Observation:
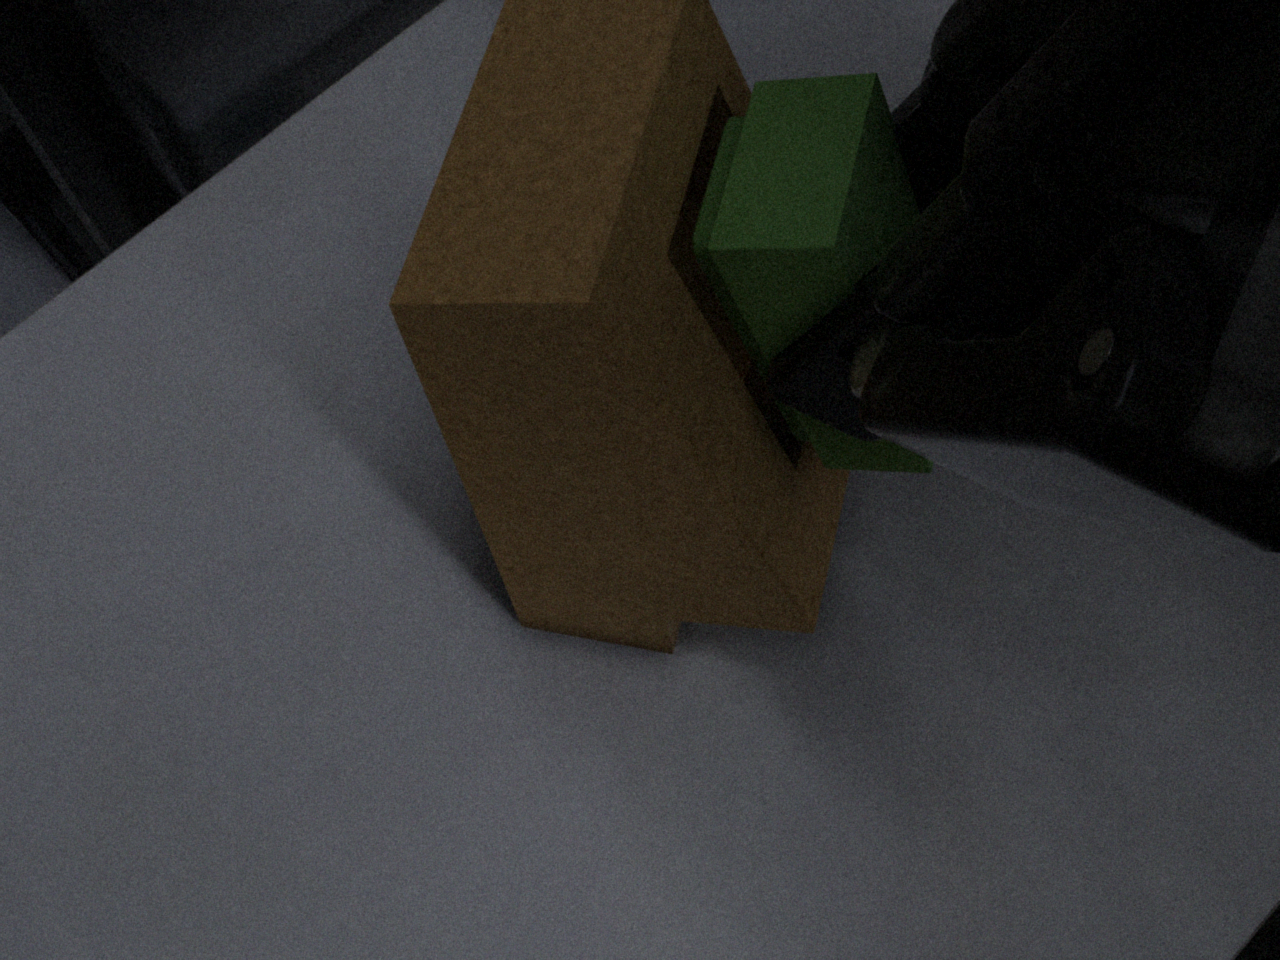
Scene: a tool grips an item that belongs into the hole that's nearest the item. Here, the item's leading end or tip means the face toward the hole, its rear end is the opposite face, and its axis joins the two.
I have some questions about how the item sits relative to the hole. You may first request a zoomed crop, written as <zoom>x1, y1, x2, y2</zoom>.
<zoom>450, 0, 1090, 640</zoom>
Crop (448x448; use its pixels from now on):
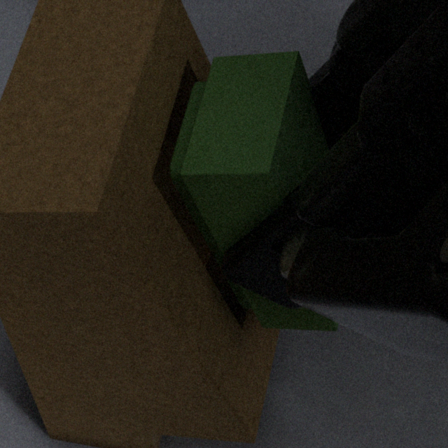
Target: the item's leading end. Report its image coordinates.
(221, 202)
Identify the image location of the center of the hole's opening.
(216, 204)
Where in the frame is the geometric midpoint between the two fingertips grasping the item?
(275, 220)
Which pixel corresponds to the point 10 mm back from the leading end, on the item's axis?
(261, 202)
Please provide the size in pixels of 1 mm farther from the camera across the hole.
1.6
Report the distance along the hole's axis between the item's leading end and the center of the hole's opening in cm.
0.19 cm
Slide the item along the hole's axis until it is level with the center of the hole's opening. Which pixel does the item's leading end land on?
(213, 202)
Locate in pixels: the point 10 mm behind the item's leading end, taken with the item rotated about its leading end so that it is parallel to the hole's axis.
(261, 202)
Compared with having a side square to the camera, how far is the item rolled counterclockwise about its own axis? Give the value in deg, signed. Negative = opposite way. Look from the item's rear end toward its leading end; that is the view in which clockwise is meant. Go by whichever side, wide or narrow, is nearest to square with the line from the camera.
-36
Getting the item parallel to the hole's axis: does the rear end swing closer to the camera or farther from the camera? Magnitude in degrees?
0 degrees
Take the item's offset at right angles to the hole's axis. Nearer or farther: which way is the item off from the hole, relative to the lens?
Nearer
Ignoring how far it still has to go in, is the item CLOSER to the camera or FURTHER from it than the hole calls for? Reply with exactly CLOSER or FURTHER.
CLOSER
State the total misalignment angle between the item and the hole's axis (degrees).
0
